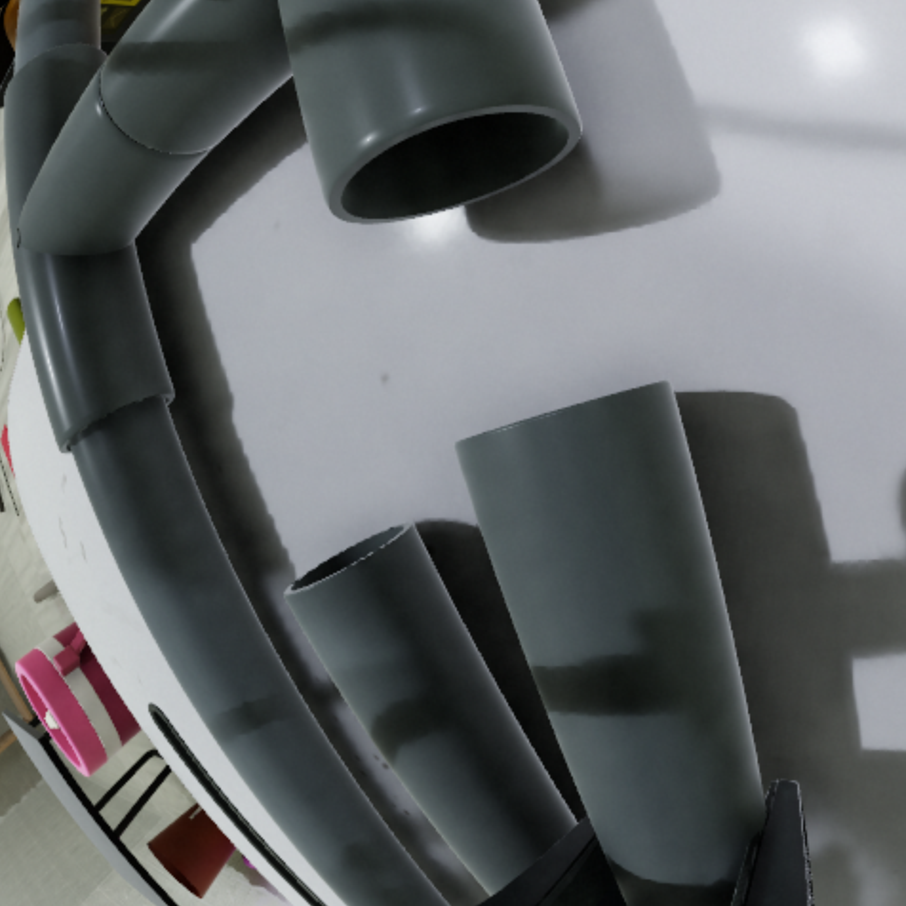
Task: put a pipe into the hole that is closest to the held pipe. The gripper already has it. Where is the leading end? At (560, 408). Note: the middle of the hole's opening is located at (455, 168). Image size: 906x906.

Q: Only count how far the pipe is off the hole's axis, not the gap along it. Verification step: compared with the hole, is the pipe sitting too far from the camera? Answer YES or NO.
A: NO
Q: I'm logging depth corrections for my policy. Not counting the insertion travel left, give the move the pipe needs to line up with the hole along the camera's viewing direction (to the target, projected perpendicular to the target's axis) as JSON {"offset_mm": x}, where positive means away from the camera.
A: {"offset_mm": 3}
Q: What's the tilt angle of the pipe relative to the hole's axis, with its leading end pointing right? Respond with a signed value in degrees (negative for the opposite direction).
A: 1
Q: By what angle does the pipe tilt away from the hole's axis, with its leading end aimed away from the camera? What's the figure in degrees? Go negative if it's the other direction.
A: 5
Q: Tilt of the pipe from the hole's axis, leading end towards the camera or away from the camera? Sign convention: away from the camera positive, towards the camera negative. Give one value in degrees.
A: 5
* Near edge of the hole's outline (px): (438, 125)
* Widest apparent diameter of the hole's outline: 233 px
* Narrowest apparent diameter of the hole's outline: 79 px
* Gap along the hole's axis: 33 mm
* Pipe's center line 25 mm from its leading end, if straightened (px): (620, 595)
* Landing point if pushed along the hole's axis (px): (478, 152)
